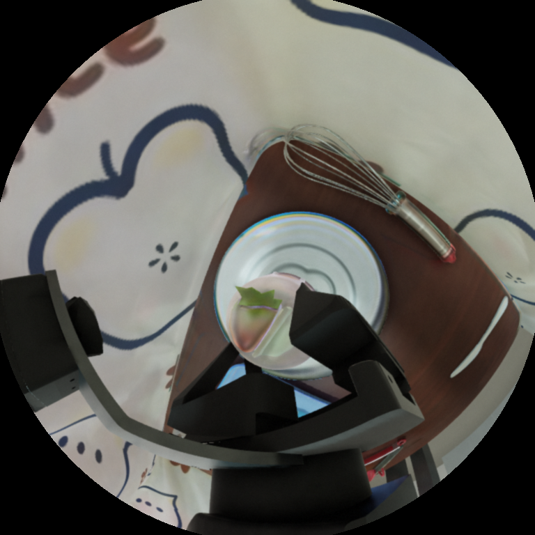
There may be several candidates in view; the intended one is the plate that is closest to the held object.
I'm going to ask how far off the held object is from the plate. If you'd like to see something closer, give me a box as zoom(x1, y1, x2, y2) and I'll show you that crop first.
zoom(170, 150, 500, 480)
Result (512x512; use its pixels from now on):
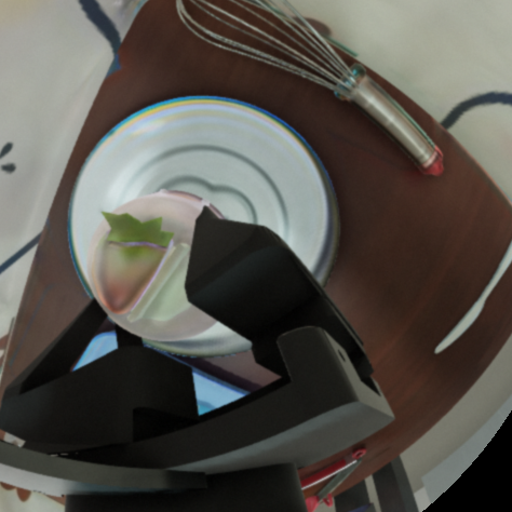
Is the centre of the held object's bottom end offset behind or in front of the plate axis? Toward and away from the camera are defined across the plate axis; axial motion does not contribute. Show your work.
Leading end at [172, 253], plate at [199, 246]
Gap along the axis ≈ 52.1 mm
Pushed straight in, it lands at [185, 226]
Its miss has a component of 14.5 px toward the viewer
Scale that way ≈ 1.37 px/mm
Offset = 14.5 / 1.37 = 10.6 mm
Answer: in front
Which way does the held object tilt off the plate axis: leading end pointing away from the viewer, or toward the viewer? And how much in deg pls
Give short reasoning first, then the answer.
Leading end at [172, 253]
30 mm back along its center line: [157, 276]
If it were straight, that would be at [160, 278]
The difference has a component of 1.4 px toward the viewer
At about 2.05 px/mm, that's 1.4 / 2.05 = 0.7 mm
Its rear end leans asin(0.7 / 30) = 1° that way, so its leading end points away from the viewer
Answer: away, 1 degree
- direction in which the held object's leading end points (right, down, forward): [0.28, -0.09, 0.96]
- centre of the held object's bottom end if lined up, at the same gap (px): [190, 279]
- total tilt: 3 degrees
